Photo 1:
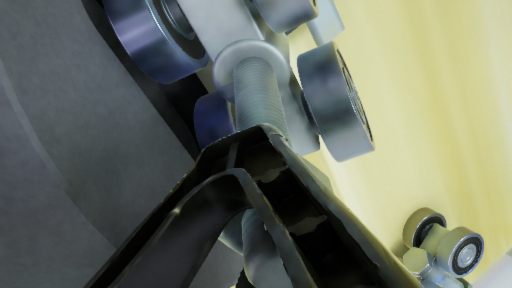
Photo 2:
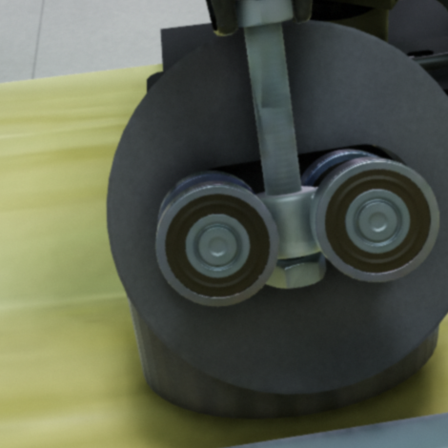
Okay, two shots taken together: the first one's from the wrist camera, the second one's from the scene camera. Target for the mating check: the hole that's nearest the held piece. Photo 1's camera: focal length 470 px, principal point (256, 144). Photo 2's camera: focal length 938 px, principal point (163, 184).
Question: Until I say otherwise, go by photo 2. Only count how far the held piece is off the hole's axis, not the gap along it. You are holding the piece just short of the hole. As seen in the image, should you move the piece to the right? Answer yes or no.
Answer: Yes
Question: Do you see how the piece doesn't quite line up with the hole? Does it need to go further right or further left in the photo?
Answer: It needs to go further right.
